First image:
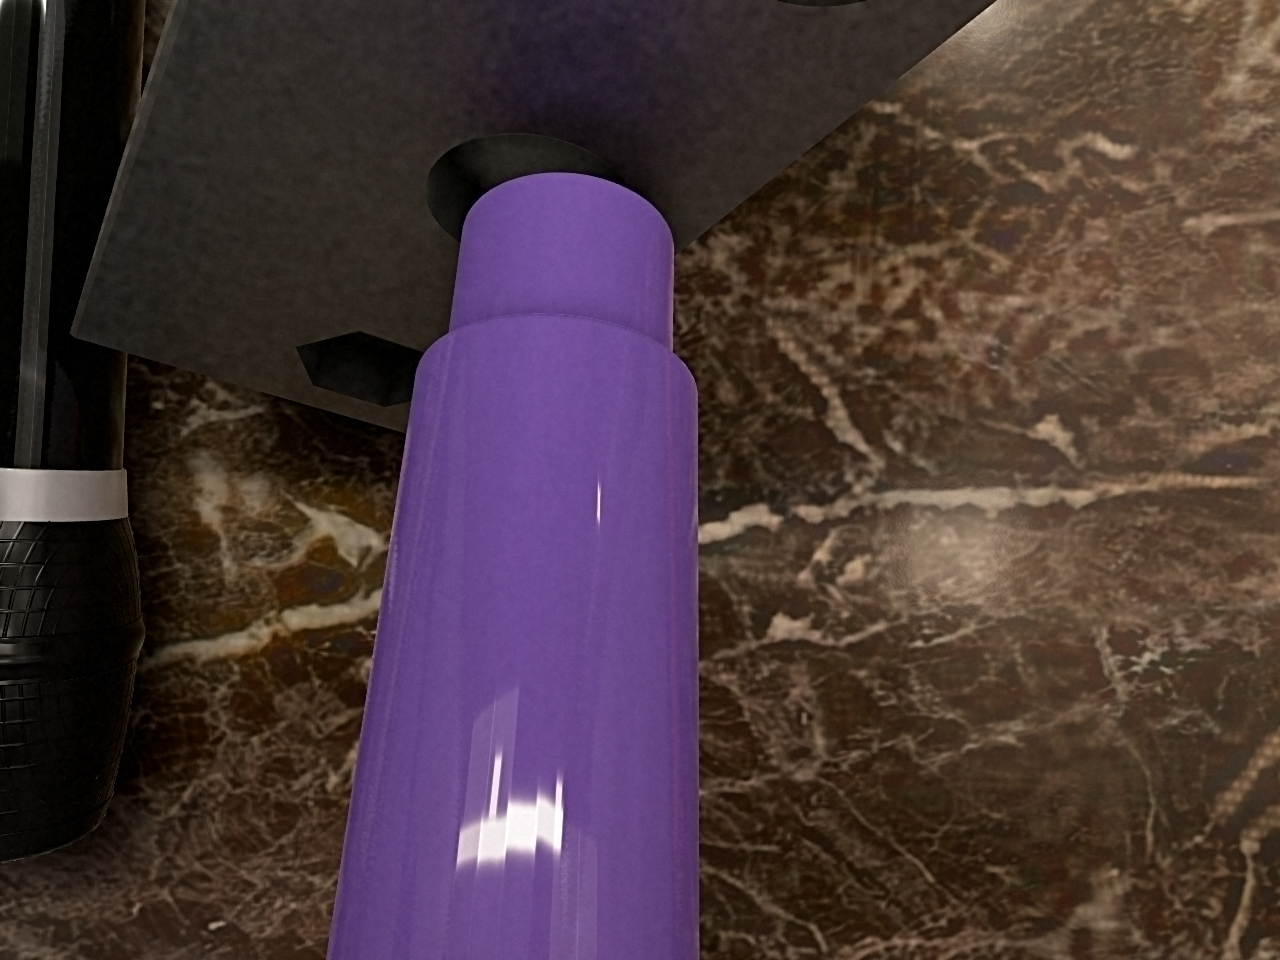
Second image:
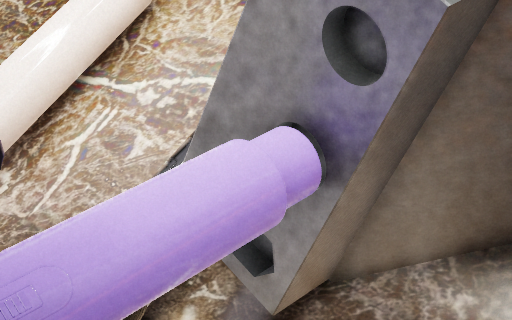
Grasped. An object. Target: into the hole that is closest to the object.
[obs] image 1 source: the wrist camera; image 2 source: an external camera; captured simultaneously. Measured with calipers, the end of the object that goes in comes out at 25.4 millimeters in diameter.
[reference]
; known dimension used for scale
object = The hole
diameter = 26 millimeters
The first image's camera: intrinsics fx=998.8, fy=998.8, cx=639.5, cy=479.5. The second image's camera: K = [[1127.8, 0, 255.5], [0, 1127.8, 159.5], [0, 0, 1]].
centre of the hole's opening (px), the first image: [530, 206]
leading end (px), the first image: [569, 238]
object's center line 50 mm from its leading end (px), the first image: [539, 646]
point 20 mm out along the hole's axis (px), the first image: [517, 344]
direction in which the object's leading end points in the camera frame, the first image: [0.03, -0.92, 0.40]
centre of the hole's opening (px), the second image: [297, 157]
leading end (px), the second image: [294, 160]
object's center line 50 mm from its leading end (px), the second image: [185, 219]
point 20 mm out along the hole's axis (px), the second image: [257, 179]
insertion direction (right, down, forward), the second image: [0.69, -0.37, 0.62]
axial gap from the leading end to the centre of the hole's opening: 0.7 cm
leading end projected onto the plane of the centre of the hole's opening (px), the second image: [308, 152]
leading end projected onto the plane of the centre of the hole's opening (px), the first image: [572, 192]
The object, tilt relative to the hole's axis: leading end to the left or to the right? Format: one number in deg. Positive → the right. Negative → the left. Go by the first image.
0
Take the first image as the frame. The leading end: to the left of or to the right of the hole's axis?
right
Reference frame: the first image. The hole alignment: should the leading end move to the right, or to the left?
left
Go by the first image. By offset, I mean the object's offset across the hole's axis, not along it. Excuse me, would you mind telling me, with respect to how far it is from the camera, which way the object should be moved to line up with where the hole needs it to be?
Farther from the camera
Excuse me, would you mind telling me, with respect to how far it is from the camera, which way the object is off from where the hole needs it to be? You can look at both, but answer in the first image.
Too near the camera
